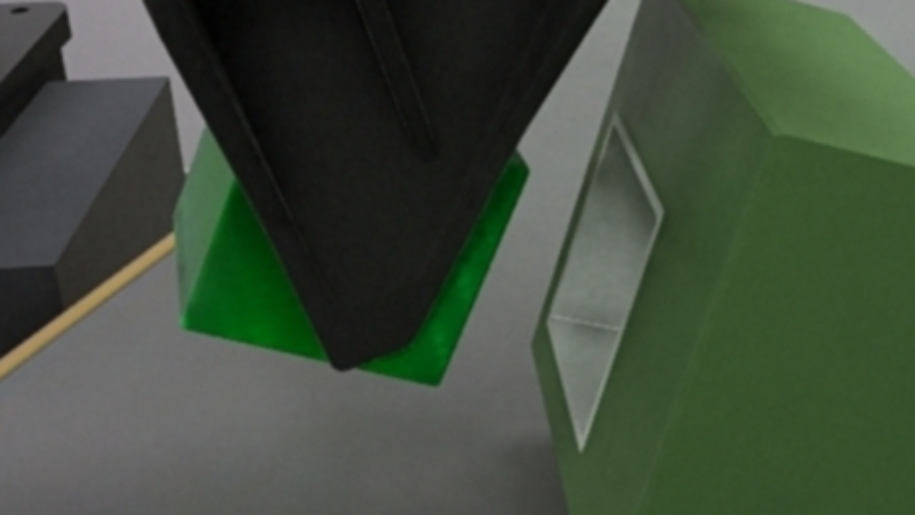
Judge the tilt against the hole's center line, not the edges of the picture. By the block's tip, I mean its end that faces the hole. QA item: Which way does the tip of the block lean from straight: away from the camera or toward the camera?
The tip leans 9.0° away from the camera.
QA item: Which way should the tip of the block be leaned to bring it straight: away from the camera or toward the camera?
The tip should be leaned 9.0° toward the camera.
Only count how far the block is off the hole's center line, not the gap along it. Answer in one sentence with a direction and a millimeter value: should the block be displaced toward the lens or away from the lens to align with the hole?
It should be displaced 3 mm toward the lens.
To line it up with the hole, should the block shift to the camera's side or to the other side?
the camera's side
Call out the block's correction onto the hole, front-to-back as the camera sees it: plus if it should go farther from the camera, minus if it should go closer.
-3 mm
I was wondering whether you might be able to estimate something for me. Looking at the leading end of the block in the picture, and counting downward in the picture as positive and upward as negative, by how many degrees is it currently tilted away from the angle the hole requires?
+3.4°
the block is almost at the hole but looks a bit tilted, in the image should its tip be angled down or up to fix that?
its tip should be angled up.
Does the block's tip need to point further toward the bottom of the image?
No
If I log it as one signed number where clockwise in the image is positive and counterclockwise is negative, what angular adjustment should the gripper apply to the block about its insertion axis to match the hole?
2.0°
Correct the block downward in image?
Yes
